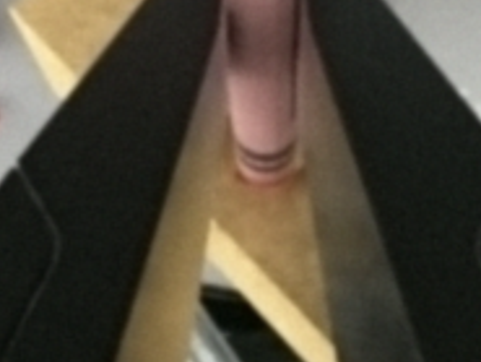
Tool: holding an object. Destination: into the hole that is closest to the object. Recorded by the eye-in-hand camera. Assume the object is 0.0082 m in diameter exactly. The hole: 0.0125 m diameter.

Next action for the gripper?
Move the object 3.0 mm away from the camera. Then push it straight in.
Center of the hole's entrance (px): (263, 141)
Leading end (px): (266, 159)
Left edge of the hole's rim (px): (218, 144)
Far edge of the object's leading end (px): (264, 131)
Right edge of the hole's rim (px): (309, 138)
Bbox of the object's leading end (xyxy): [237, 131, 296, 189]
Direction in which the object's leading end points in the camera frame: [0.02, 0.53, 0.85]
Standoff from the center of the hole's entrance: 1.2 mm
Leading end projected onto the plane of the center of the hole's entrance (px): (266, 162)
